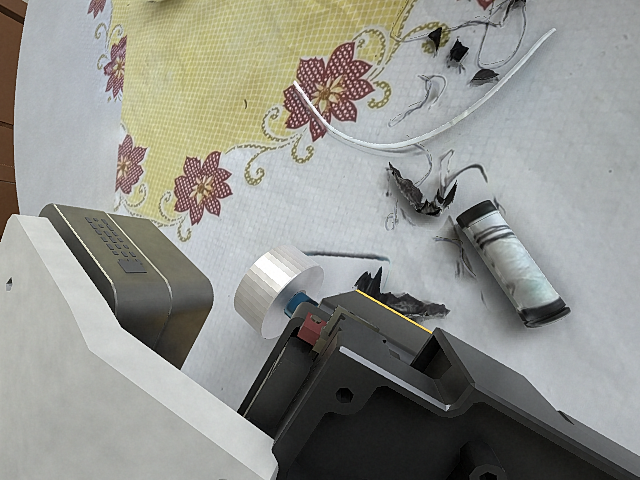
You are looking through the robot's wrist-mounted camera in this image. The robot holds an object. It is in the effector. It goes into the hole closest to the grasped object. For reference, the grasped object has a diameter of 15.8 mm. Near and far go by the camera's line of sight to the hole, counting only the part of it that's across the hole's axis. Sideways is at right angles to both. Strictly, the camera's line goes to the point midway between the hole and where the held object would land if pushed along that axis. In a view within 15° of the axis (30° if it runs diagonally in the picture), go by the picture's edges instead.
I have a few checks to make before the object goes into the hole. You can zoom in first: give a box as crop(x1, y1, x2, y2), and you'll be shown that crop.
crop(230, 250, 330, 350)
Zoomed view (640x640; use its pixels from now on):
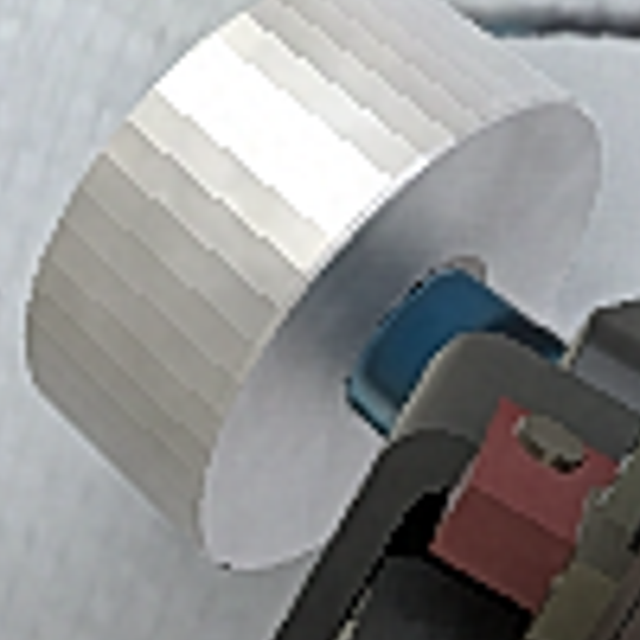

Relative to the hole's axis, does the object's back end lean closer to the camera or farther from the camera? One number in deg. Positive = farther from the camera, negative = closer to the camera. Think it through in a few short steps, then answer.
Leading end at (410, 339)
10 mm back along its center line: (497, 413)
If it were straight, that would be at (497, 413)
The difference has a component of 0.2 px closer to the camera
At about 3.85 px/mm, that's 0.2 / 3.85 = 0.1 mm
Its back end leans asin(0.1 / 10) = 1° that way, so its leading end points farther from the camera
Answer: -1

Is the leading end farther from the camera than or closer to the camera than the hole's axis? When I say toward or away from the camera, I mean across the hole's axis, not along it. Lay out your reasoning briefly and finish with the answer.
Leading end at (410, 339), hole at (417, 337)
Gap along the axis ≈ 0.9 mm
Pushed straight in, it lands at (403, 332)
Its miss has a component of 14.9 px closer to the camera
Scale that way ≈ 4.35 px/mm
Offset = 14.9 / 4.35 = 3.4 mm
Answer: Closer

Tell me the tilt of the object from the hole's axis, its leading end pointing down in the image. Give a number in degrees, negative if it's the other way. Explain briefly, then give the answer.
Leading end at (410, 339)
10 mm back along its center line: (497, 413)
If it were straight, that would be at (497, 413)
The difference has a component of 0.5 px down in the image
At about 12.58 px/mm, that's 0.5 / 12.58 = 0.0 mm
Its back end leans asin(0.0 / 10) = 0° that way
Answer: 0
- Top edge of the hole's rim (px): (482, 259)
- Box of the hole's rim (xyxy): [345, 255, 486, 420]
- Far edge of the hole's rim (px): (444, 360)
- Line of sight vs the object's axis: 68 deg
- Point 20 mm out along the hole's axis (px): (592, 487)
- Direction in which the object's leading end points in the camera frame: [-0.74, -0.52, 0.43]
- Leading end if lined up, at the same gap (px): (425, 344)
